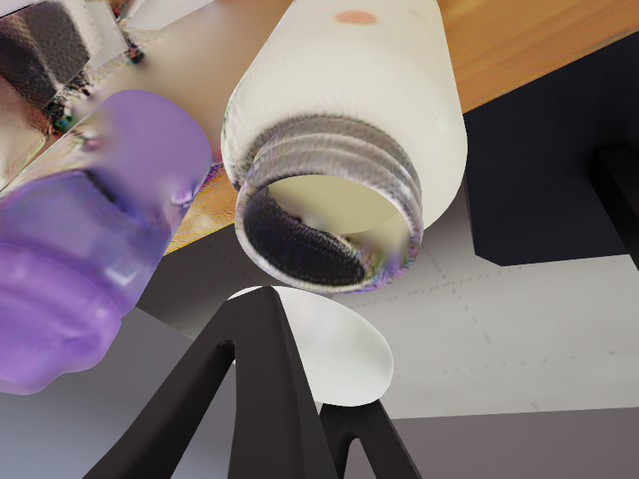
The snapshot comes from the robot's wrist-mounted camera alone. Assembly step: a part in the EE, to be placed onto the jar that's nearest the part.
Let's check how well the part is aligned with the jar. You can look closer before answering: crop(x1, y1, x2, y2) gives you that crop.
crop(150, 120, 470, 440)
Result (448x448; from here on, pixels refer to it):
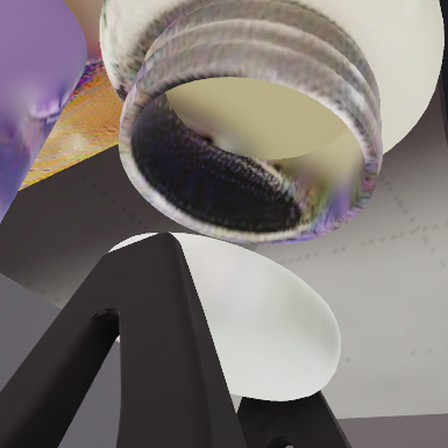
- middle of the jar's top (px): (244, 172)
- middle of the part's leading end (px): (224, 288)
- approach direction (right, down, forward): [0.15, -0.74, 0.66]
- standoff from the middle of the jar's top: 10 mm
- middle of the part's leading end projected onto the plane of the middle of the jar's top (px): (232, 247)
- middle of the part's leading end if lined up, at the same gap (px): (236, 216)
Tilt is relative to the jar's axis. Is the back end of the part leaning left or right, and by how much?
Left, 8°
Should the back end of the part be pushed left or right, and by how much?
Right, 8°
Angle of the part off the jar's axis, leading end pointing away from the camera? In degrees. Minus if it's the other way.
-6
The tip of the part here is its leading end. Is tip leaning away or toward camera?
toward
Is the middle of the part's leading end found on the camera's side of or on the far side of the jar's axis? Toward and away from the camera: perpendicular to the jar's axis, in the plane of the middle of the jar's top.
far side
